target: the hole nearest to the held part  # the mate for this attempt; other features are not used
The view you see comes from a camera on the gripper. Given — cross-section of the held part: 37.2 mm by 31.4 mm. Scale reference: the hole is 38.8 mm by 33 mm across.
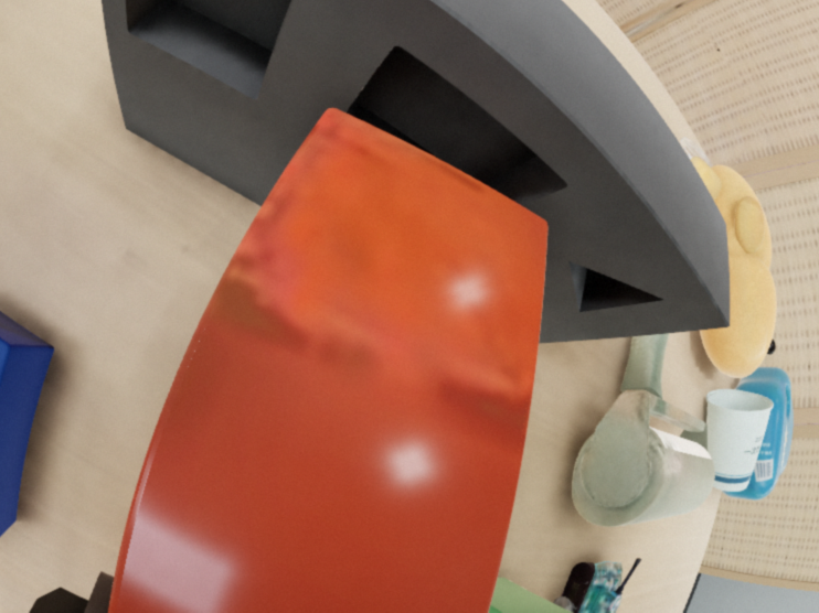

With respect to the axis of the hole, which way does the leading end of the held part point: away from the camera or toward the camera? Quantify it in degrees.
away, 10 deg
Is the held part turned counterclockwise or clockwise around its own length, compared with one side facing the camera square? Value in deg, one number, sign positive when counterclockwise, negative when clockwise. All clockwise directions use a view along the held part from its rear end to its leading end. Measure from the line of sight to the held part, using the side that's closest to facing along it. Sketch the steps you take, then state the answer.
Across its leading end, its midline runs from (308, 171) to (496, 261)
Square to the camera, that would run from (306, 183) to (505, 252)
So it's rolled about 10° clockwise
Final answer: -10
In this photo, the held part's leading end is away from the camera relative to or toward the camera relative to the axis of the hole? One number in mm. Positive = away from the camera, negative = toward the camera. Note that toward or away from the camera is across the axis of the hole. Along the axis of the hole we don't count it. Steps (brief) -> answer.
Leading end at (406, 216), hole at (437, 157)
Gap along the axis ≈ 15.0 mm
Pushed straight in, it lands at (434, 155)
Its miss has a component of 0.5 px toward the camera
Scale that way ≈ 3.27 px/mm
Offset = 0.5 / 3.27 = 0.2 mm
Final answer: -0.2
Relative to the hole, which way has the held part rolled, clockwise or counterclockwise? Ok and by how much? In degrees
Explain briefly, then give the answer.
Across its leading end, its midline runs from (308, 171) to (496, 261)
Matched to the hole, that would run from (314, 159) to (485, 268)
So it's rolled about 11° counterclockwise
Final answer: counterclockwise, 11 deg
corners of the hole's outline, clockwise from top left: (395, 43), (569, 186), (462, 232), (325, 142)
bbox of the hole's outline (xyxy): [325, 43, 569, 232]
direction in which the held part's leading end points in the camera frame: [0.23, -0.84, 0.48]
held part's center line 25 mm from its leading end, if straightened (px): (349, 351)
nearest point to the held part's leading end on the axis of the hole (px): (410, 218)
